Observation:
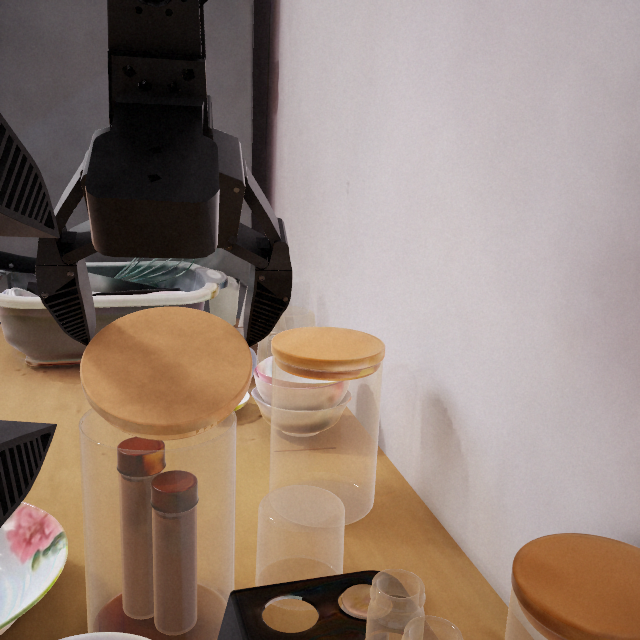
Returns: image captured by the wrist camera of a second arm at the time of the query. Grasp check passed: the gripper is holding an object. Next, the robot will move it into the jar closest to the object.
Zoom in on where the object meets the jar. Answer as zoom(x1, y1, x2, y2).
zoom(0, 240, 310, 550)
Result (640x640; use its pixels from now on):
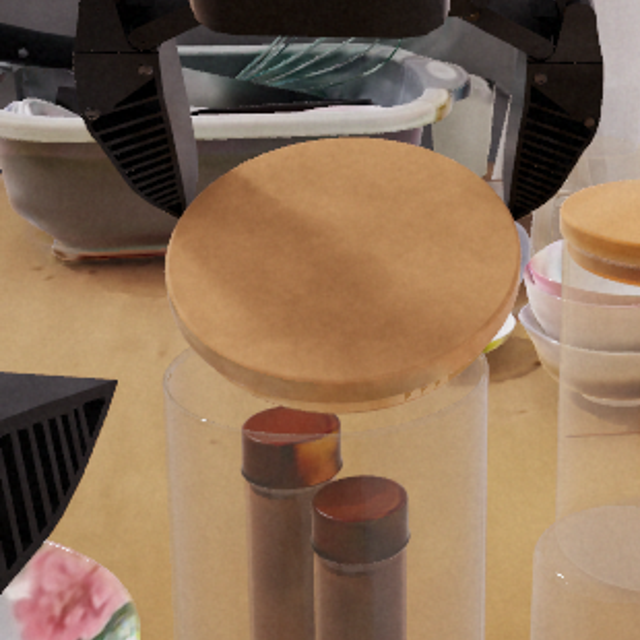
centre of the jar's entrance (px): (329,368)
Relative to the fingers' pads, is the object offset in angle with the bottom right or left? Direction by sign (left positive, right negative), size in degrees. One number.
-1
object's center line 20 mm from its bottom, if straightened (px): (348,232)
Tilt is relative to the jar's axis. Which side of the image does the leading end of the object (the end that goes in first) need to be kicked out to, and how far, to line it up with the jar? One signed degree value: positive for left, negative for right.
2°
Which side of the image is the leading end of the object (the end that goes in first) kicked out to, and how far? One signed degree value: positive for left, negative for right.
-2°
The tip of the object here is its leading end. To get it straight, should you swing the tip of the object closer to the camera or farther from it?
closer
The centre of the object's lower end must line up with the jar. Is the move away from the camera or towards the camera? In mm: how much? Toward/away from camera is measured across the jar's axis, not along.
away, 10 mm
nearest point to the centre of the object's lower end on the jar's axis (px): (327,285)
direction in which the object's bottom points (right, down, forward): [-0.10, 0.75, 0.65]
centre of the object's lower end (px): (349,296)
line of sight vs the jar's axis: 68°
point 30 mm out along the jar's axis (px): (327,276)
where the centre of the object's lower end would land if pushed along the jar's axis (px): (350,379)
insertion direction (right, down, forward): [-0.04, 0.97, 0.25]
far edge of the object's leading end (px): (345,194)
